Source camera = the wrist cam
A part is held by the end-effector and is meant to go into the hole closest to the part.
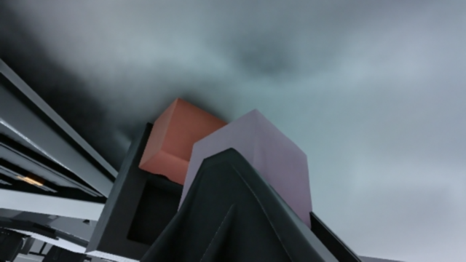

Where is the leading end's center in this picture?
(216, 196)

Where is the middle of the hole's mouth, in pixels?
(169, 214)

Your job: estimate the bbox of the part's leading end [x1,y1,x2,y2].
[174, 143, 246, 250]

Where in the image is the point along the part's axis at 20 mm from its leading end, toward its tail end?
(253, 181)

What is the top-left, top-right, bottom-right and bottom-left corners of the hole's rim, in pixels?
(149, 173), (205, 194), (191, 256), (125, 238)

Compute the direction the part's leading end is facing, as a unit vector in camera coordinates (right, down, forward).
[-0.73, 0.40, 0.55]

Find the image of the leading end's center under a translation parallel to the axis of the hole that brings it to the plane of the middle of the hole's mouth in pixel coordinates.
(169, 214)

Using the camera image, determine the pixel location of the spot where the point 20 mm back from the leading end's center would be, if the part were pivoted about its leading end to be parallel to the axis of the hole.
(244, 185)

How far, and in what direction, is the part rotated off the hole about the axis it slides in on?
3 degrees clockwise

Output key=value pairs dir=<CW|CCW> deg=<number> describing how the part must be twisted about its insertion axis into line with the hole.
dir=CCW deg=3

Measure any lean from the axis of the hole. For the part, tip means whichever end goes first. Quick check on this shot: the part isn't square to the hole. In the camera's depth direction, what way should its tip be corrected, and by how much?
Away from the camera, 16°

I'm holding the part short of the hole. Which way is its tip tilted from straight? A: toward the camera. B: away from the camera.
A
